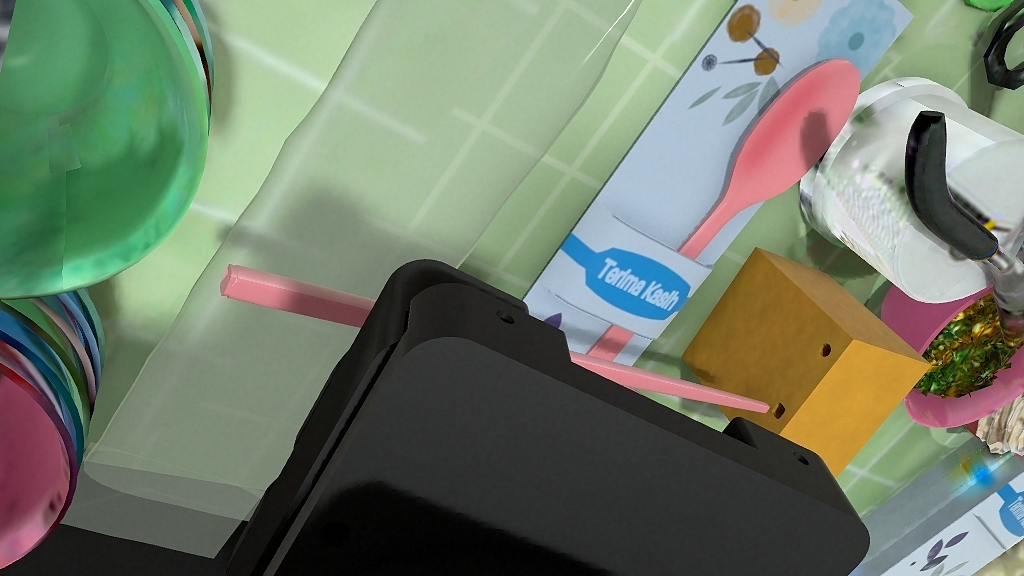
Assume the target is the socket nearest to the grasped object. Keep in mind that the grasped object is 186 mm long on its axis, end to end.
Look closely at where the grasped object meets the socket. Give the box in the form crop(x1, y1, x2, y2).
crop(710, 330, 860, 480)
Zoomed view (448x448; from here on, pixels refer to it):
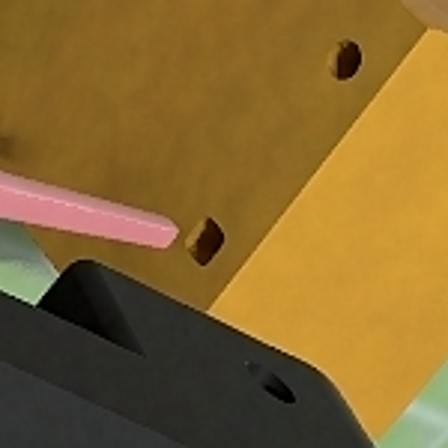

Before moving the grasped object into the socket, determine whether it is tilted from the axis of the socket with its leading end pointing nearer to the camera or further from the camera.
Further

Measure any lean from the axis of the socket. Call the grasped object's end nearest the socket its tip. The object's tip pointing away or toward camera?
away

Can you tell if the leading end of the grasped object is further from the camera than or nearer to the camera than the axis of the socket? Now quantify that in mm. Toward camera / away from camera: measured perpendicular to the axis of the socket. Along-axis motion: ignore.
3.5 mm nearer

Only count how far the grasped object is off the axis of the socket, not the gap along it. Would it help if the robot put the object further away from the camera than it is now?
Yes

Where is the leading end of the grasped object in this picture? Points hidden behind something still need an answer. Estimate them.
(164, 232)

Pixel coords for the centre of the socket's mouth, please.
(204, 241)

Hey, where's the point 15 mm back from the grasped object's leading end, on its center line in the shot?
(83, 213)

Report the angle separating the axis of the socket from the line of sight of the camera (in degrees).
42

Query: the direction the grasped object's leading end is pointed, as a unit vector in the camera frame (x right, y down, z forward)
[0.79, 0.23, 0.57]

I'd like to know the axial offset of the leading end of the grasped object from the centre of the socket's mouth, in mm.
10.4

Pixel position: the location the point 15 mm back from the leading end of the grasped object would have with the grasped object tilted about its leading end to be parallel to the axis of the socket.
(70, 209)

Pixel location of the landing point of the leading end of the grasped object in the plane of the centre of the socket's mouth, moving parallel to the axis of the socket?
(227, 248)
